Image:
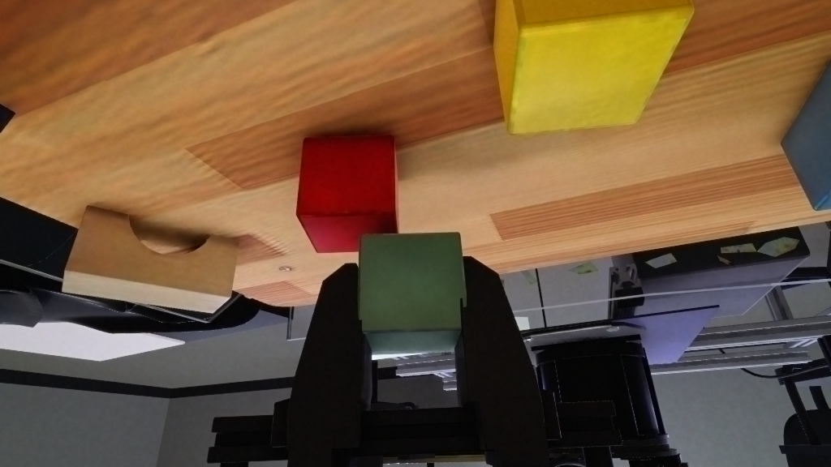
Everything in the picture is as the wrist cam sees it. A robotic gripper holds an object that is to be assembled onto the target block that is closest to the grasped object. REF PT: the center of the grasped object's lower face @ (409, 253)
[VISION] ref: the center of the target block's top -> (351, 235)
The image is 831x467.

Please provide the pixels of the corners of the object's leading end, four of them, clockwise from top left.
(358, 233), (461, 231), (451, 269), (366, 271)
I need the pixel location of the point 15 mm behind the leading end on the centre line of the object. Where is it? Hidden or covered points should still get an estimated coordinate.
(411, 298)
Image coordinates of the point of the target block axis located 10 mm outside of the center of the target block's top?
(350, 263)
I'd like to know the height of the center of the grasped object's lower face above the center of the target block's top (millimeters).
8
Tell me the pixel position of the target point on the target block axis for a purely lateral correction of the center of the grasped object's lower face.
(351, 258)
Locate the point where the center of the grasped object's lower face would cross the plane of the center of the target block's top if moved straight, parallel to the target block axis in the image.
(408, 230)
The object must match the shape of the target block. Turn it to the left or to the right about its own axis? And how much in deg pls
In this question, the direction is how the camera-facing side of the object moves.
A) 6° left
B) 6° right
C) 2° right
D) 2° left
D
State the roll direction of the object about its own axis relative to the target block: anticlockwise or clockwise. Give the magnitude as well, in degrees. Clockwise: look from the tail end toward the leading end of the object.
2° clockwise
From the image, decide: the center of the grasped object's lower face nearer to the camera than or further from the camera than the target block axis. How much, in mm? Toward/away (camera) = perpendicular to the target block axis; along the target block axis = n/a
4 mm nearer
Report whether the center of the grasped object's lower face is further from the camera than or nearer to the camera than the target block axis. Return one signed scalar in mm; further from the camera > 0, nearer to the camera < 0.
-4
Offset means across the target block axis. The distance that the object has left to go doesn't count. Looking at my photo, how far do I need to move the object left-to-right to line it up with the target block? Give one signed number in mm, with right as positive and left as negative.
-18 mm
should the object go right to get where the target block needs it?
no
